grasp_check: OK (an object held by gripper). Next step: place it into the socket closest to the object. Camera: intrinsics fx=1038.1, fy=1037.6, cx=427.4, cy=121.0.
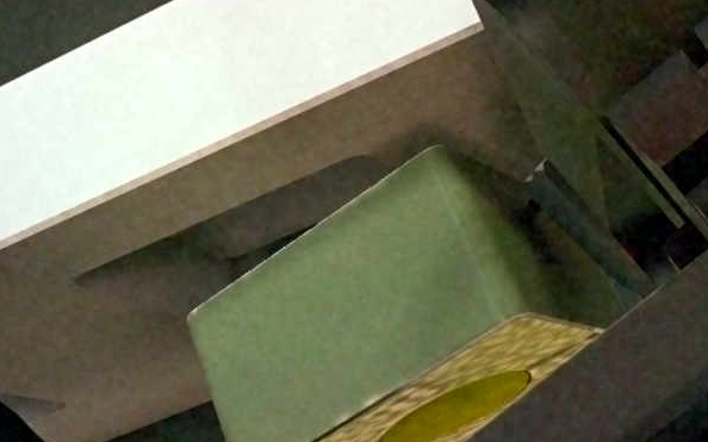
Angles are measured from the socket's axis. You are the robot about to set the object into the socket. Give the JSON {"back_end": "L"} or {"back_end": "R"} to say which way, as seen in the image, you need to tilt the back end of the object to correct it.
{"back_end": "L"}
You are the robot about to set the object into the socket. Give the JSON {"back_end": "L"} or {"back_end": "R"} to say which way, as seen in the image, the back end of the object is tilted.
{"back_end": "R"}
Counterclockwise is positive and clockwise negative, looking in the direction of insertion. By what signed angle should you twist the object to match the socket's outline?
-8.2°
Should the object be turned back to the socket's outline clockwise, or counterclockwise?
clockwise
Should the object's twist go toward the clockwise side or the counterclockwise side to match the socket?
clockwise
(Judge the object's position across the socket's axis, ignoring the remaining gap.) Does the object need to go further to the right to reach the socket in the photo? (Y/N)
N
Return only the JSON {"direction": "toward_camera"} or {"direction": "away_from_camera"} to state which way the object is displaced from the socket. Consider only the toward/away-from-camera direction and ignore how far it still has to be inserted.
{"direction": "toward_camera"}
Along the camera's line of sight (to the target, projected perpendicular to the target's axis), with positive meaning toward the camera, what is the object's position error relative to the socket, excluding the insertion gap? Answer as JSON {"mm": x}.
{"mm": 6.2}
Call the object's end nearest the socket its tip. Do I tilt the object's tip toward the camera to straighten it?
Yes.
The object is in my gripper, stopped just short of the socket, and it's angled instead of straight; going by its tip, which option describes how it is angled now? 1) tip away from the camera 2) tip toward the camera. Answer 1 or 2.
1
